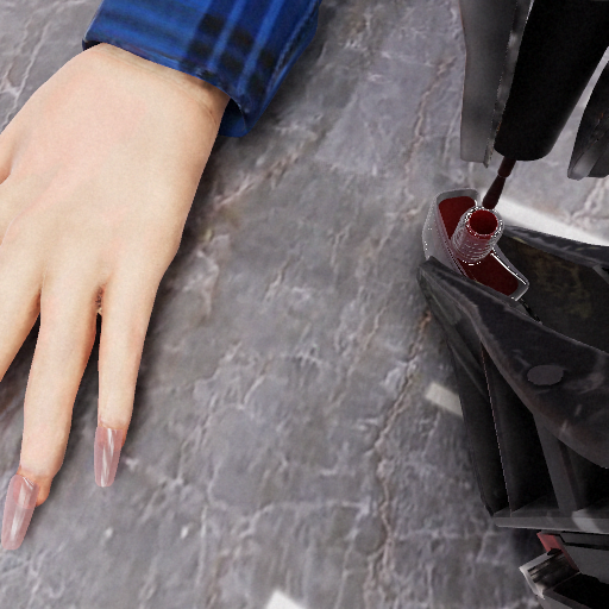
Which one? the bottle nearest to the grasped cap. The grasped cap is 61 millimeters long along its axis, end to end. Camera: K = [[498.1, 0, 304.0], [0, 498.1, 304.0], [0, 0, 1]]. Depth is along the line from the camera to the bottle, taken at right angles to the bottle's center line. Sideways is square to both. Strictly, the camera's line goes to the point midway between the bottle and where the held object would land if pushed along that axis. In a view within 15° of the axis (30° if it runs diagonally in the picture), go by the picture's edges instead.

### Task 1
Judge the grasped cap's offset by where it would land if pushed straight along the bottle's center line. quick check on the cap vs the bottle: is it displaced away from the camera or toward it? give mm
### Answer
away from the camera, 4.5 mm

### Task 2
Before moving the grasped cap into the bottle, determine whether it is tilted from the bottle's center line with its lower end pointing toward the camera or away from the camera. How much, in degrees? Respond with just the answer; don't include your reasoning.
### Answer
Toward, 11 degrees

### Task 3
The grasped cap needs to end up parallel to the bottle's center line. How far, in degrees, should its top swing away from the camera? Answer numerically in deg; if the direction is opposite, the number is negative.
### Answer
-11

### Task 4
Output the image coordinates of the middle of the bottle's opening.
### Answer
(483, 222)

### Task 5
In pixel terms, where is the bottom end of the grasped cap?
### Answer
(488, 205)

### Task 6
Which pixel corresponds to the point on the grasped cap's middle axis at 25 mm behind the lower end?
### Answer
(519, 136)

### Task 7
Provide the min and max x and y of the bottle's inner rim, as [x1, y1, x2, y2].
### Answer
[469, 210, 497, 234]

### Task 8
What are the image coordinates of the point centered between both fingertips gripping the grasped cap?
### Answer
(543, 104)

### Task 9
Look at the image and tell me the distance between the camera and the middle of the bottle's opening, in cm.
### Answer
14.6 cm

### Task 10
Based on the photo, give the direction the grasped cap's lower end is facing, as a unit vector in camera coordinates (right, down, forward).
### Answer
[0.04, 0.46, 0.89]

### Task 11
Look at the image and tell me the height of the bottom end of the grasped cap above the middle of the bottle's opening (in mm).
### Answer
1.0 mm

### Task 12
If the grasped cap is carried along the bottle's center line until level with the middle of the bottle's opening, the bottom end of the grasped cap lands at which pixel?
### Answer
(487, 207)

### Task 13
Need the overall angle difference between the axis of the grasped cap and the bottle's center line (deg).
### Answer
11 degrees
